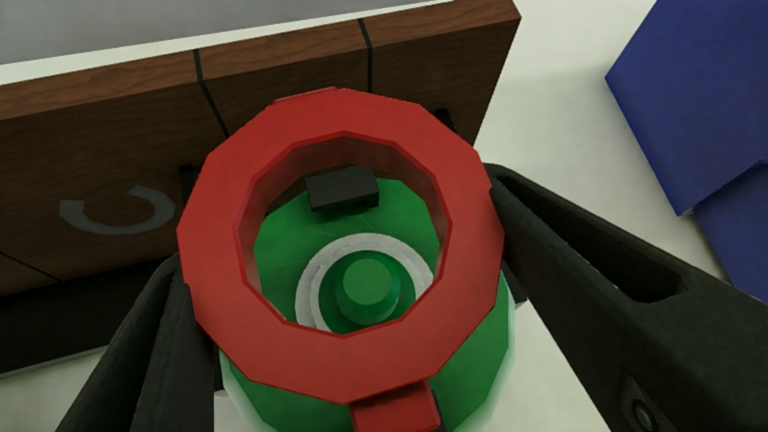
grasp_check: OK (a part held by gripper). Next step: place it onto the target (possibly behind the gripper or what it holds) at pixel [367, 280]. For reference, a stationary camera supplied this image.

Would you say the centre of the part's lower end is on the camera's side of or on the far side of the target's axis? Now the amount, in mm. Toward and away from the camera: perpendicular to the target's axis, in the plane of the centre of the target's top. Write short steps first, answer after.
Leading end at (347, 247), target at (367, 280)
Gap along the axis ≈ 35.0 mm
Pushed straight on, it lands at (352, 289)
Its miss has a component of 7.5 px towards the camera
Scale that way ≈ 3.33 px/mm
Offset = 7.5 / 3.33 = 2.3 mm
Answer: Camera's side, 2.3 mm
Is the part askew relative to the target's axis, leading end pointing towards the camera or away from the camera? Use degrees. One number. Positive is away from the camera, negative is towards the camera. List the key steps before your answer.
Leading end at (347, 247)
10 mm back along its center line: (344, 232)
If it were straight, that would be at (345, 229)
The difference has a component of 2.7 px towards the camera
At about 4.58 px/mm, that's 2.7 / 4.58 = 0.6 mm
Its back end leans asin(0.6 / 10) = 3° that way, so its leading end points away from the camera
Answer: 3
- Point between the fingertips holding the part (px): (340, 223)
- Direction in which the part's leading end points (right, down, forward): [-0.02, 0.36, 0.93]
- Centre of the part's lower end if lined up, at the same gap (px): (366, 236)
